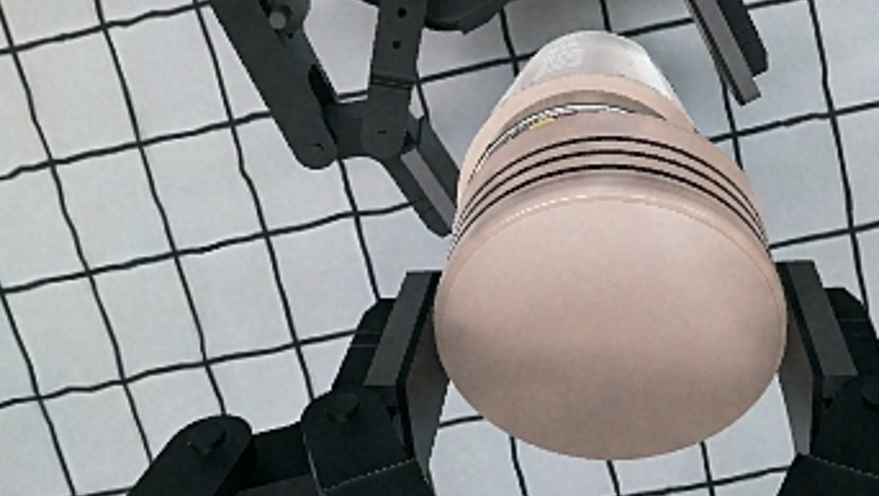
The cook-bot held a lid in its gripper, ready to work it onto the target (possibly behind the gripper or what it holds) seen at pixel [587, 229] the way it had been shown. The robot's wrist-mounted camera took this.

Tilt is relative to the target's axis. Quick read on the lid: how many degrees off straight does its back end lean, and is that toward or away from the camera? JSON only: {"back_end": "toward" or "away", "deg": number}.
{"back_end": "away", "deg": 19}
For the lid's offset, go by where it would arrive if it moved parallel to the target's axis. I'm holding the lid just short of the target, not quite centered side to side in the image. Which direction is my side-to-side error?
Rightward.
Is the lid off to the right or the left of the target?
It's off to the right.
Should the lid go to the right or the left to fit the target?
It should go to the left.
